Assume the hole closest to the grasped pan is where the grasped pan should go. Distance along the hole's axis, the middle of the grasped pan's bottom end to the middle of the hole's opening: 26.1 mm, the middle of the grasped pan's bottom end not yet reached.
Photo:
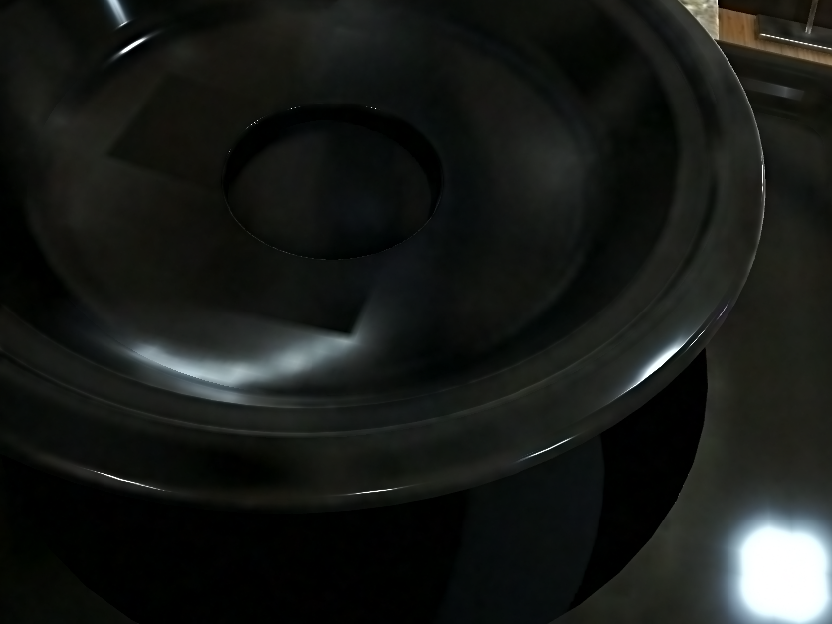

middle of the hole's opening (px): [374, 310]
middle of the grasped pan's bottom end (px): [335, 188]
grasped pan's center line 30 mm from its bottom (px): [334, 86]
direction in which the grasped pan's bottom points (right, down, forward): [-0.15, 0.66, 0.73]
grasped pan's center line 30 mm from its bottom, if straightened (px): [332, 84]
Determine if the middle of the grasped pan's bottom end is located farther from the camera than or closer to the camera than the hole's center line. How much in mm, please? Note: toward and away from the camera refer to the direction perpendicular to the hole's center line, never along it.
farther, 16 mm
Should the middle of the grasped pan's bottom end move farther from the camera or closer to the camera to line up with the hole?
closer
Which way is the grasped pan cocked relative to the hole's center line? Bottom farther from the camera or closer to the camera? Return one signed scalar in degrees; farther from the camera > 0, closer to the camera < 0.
1
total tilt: 1°
